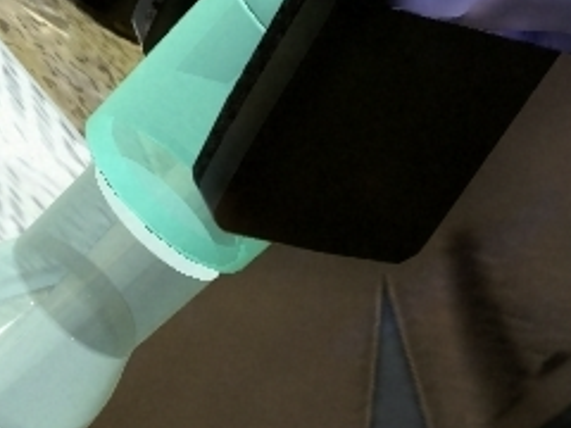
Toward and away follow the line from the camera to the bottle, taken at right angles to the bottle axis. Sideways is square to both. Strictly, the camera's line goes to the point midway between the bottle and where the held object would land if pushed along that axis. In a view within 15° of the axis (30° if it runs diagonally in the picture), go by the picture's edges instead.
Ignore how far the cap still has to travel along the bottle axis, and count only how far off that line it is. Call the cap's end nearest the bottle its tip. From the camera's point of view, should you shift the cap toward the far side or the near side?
The near side
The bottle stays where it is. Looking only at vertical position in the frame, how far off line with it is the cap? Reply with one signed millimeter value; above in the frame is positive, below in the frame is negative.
+1.2 mm
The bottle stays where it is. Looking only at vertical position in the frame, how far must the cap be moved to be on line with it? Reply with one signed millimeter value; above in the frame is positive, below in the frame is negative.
-1.2 mm
